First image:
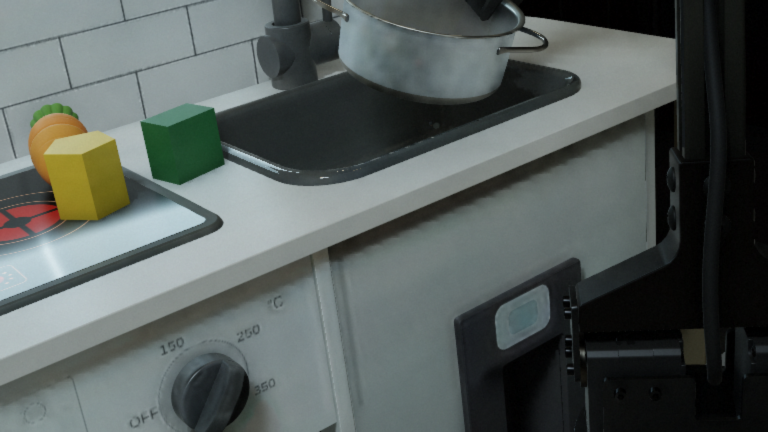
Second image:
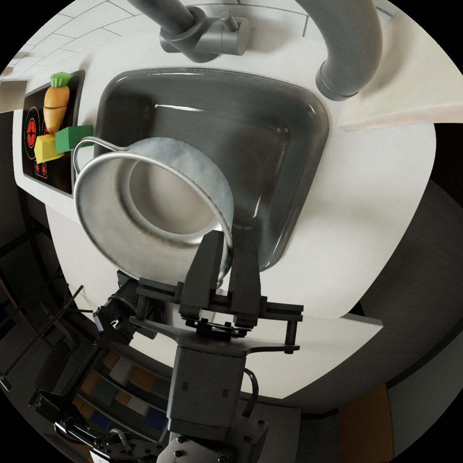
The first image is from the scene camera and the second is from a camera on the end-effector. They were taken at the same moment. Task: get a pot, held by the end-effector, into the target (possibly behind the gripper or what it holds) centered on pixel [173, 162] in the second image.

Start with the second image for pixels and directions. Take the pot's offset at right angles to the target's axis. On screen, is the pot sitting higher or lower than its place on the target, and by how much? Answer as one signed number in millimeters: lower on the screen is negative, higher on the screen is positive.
-28.7 mm

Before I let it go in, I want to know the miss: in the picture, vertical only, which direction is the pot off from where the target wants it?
Down

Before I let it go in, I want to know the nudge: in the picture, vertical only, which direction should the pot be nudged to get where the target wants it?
Up

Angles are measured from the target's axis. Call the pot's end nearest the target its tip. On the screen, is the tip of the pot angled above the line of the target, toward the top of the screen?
Yes
